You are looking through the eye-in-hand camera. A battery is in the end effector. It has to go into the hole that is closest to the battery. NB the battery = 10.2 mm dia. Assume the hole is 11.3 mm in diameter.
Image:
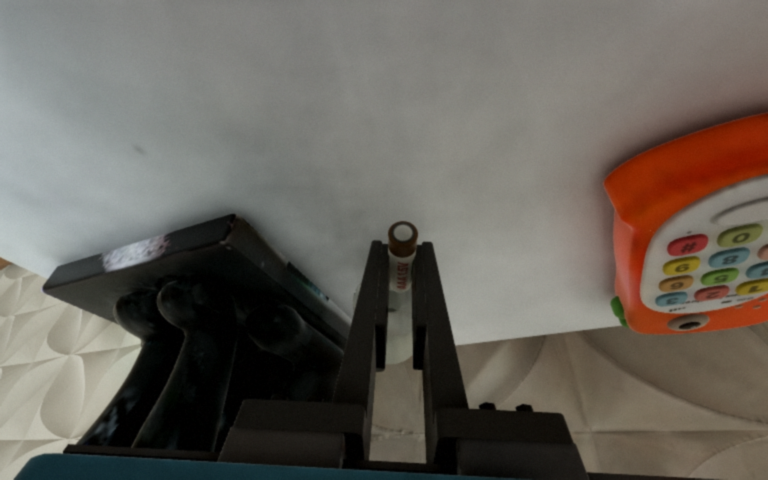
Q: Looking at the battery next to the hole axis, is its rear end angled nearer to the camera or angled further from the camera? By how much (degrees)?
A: nearer, 9°

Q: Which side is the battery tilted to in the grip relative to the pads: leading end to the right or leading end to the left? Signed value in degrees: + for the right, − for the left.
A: 0

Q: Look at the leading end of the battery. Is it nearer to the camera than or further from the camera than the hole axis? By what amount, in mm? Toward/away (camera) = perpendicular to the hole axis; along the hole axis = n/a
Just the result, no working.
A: further, 3.6 mm

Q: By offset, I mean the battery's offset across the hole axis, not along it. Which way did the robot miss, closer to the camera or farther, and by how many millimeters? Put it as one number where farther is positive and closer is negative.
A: +3.6 mm
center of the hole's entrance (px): (390, 301)
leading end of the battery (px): (400, 281)
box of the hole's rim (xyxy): [378, 290, 402, 312]
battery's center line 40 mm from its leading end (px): (402, 237)
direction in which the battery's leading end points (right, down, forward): [0.02, 0.49, 0.87]
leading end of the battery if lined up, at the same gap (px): (390, 288)
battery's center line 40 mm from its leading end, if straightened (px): (405, 223)
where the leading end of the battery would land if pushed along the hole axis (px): (399, 294)
